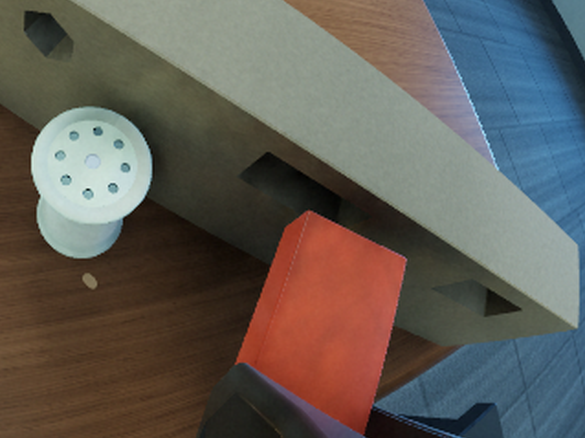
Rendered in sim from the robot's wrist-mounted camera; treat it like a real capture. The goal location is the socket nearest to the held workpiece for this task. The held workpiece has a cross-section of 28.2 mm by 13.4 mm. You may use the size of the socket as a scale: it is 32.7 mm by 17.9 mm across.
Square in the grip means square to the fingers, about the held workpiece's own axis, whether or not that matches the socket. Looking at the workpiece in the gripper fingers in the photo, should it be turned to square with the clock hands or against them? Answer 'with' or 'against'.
with
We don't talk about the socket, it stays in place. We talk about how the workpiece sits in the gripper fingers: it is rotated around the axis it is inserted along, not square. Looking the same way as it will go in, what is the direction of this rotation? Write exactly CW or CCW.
CCW
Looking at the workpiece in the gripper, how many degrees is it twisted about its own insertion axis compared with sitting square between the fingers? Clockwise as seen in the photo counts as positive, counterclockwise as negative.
-5°
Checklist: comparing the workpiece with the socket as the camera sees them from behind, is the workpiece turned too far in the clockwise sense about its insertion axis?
No
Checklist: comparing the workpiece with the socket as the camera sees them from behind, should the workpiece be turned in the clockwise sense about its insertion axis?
Yes
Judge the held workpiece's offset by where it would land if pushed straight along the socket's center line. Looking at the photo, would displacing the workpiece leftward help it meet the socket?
Yes
